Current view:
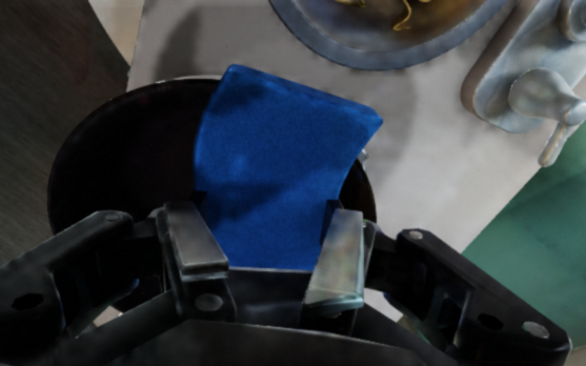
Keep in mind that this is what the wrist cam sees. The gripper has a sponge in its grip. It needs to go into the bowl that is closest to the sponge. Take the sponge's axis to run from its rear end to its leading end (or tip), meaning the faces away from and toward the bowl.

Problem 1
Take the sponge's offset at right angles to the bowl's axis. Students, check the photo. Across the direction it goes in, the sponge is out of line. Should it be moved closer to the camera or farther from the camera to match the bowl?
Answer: Farther
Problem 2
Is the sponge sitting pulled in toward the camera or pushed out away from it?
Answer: Pulled in toward the camera, 34 mm.
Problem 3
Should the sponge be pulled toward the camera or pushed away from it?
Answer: pushed
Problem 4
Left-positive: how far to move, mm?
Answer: 23 mm
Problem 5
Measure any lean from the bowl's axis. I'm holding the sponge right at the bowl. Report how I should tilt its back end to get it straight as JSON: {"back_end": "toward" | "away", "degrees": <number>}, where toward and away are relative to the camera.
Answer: {"back_end": "away", "degrees": 4}
